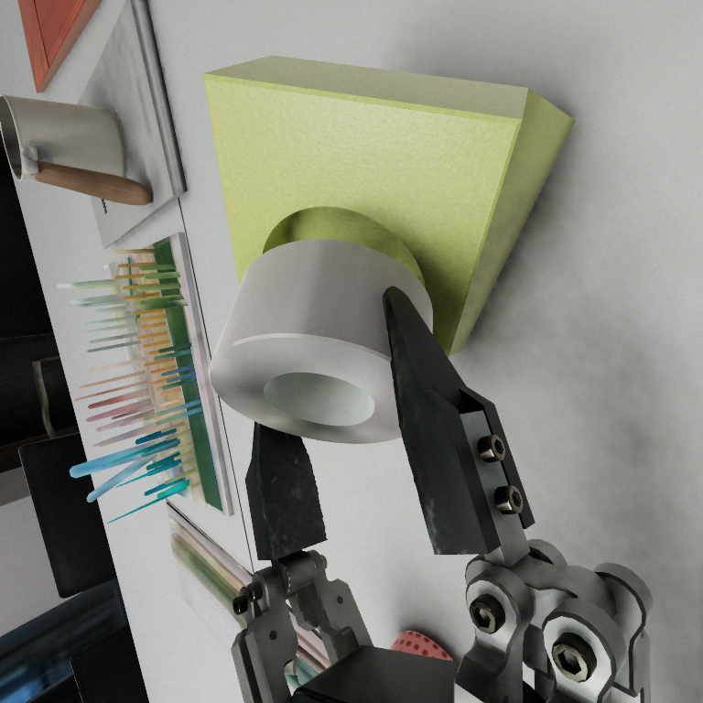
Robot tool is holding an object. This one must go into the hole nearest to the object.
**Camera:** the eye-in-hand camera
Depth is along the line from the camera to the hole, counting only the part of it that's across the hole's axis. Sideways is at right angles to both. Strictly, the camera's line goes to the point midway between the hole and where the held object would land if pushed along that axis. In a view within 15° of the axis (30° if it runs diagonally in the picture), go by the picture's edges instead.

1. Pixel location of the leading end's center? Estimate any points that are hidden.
(335, 313)

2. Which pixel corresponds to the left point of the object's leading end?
(241, 278)

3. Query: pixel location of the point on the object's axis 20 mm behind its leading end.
(326, 364)

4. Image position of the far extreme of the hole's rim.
(308, 342)

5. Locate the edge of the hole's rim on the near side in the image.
(383, 225)

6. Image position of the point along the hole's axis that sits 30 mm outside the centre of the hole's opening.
(305, 344)

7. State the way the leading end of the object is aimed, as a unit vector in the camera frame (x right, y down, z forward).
[0.12, -0.82, 0.55]

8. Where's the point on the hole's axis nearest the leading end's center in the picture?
(323, 317)

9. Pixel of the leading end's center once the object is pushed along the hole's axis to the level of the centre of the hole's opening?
(351, 289)

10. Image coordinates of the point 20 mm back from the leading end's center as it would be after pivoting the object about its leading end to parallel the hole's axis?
(310, 352)

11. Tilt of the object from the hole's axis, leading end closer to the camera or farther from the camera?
Closer

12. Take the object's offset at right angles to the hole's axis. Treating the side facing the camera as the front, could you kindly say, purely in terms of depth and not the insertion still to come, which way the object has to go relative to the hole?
Toward the back

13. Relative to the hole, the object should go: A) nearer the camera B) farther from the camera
B

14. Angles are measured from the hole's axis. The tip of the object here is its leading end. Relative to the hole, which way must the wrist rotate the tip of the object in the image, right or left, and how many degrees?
Right, 17 degrees

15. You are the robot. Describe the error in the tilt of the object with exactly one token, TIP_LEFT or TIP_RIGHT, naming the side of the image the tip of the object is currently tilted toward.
TIP_LEFT
